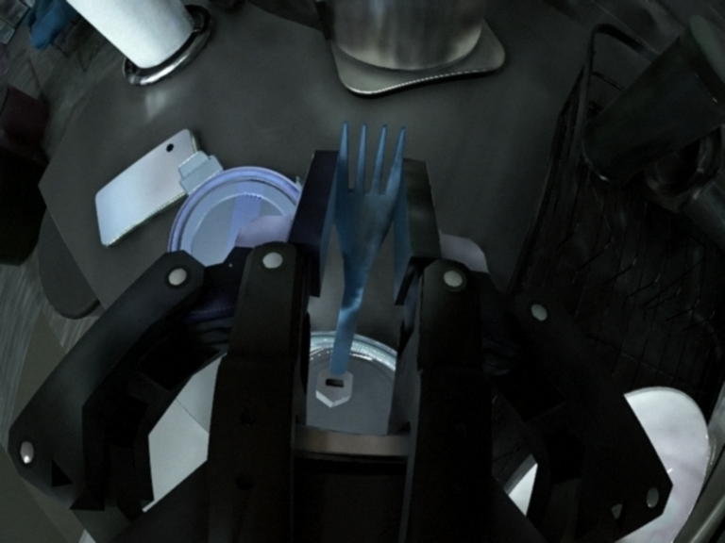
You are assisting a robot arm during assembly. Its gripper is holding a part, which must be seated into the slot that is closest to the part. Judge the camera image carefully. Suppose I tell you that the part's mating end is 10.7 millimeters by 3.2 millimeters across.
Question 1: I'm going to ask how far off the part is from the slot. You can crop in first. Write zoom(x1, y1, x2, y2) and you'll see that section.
zoom(280, 320, 380, 420)
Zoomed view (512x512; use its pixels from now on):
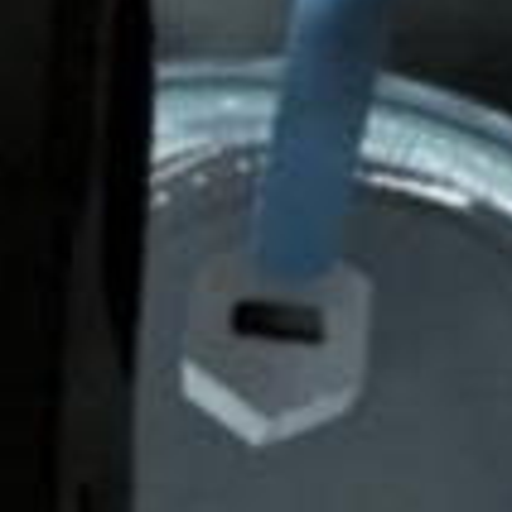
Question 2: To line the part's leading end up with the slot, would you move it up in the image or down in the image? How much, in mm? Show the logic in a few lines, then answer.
Leading end at (291, 273), slot at (279, 320)
Gap along the axis ≈ 14.2 mm
Pushed straight in, it lands at (285, 294)
Its miss has a component of 26.1 px up in the image
Scale that way ≈ 7.09 px/mm
Offset = 26.1 / 7.09 = 3.7 mm
So: Down, 3.7 mm
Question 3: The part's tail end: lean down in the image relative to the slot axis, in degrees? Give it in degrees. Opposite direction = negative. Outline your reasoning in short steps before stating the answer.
Leading end at (291, 273)
50 mm back along its center line: (319, 94)
If it were straight, that would be at (318, 169)
The difference has a component of 76.7 px up in the image
At about 9.28 px/mm, that's 76.7 / 9.28 = 8.3 mm
Its tail end leans asin(8.3 / 50) = 10° that way, so its leading end points down in the image
So: -10
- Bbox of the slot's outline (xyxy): [230, 299, 327, 343]
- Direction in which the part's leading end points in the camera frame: [-0.12, 0.63, 0.77]
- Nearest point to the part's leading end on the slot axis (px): (284, 300)
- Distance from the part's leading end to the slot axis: 3.8 mm
